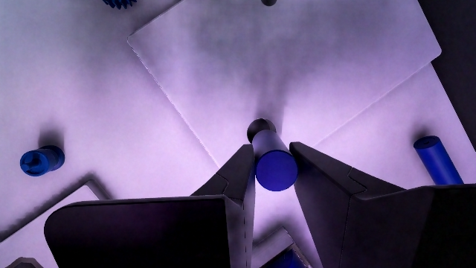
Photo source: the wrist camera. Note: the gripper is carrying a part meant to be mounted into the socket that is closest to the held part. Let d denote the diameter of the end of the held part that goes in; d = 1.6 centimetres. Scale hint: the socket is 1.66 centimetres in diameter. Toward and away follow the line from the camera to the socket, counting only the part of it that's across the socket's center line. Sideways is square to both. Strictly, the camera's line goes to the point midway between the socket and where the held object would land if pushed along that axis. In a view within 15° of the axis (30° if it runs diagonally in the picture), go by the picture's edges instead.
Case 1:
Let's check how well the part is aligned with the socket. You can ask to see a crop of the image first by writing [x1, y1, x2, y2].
[230, 90, 340, 200]
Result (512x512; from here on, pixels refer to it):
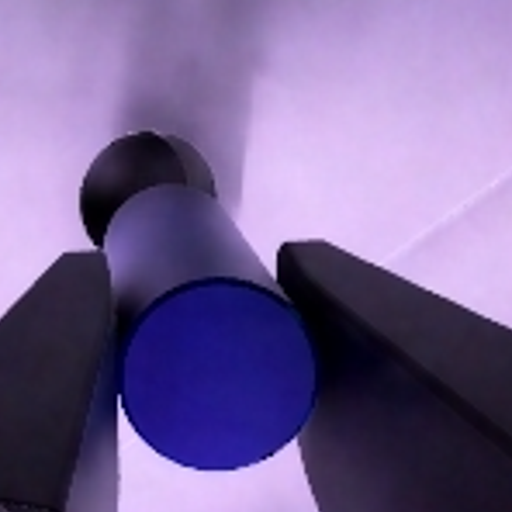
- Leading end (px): (170, 249)
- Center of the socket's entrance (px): (148, 201)
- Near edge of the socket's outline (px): (89, 167)
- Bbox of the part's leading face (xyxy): [103, 183, 237, 314]
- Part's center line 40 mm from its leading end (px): (206, 342)
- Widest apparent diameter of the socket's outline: 138 px
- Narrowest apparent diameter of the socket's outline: 133 px
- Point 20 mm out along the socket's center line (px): (192, 222)

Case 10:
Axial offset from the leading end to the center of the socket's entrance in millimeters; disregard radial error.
Can't tell exactly when looking along the axis: roughly 0 to 6 mm. A side view would help.
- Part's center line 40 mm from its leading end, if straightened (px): (285, 320)
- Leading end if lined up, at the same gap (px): (155, 204)
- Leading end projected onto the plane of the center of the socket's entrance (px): (163, 244)

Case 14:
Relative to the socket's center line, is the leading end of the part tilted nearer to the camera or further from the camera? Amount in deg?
Further, 7 degrees

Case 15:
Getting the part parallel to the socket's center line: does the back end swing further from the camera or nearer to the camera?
Further

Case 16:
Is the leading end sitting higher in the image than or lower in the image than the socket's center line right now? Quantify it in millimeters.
Lower, 3.8 mm

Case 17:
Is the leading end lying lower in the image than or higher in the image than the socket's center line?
Lower

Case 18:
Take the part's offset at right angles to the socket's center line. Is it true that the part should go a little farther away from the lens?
No

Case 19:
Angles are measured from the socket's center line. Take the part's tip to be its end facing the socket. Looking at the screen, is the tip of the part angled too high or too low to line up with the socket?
Too high

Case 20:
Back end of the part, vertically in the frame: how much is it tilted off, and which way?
7°, down
